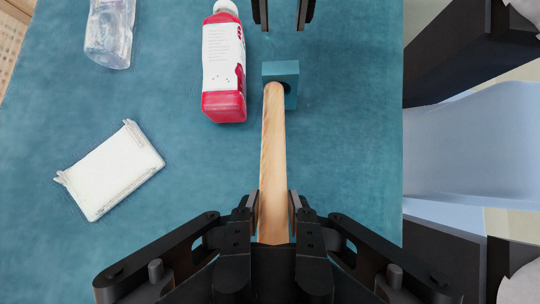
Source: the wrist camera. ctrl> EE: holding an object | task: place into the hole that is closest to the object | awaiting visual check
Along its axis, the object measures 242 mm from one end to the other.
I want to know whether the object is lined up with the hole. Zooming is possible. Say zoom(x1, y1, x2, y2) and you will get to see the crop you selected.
zoom(220, 50, 330, 160)
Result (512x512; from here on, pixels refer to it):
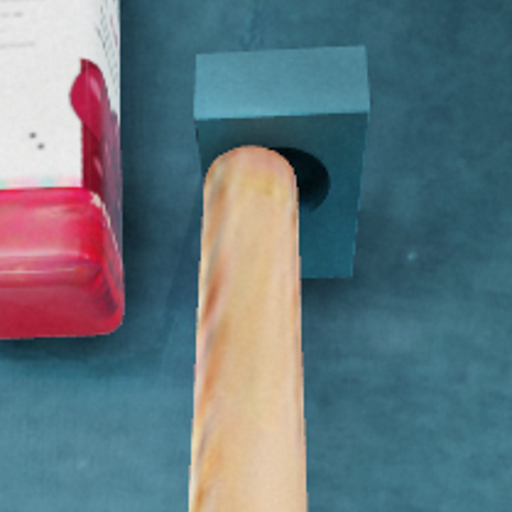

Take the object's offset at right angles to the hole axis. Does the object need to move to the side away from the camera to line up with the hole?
Yes

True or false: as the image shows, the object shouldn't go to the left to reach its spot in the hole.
True

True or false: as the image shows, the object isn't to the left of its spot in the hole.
False

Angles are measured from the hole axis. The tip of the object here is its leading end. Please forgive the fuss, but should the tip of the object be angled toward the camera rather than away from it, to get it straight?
Yes

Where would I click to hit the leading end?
(250, 182)

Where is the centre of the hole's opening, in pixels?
(278, 186)

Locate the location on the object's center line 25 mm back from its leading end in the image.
(250, 246)

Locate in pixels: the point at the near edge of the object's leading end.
(249, 143)

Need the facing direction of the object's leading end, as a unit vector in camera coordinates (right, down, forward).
[0.01, -0.87, 0.50]

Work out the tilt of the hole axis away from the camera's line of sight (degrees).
47

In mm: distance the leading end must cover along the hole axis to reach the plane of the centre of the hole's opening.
2.2 mm

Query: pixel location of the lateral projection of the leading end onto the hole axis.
(278, 192)

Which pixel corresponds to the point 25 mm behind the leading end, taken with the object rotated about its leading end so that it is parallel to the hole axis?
(250, 254)

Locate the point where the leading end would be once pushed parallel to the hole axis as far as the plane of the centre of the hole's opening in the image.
(250, 176)

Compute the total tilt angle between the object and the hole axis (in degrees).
6
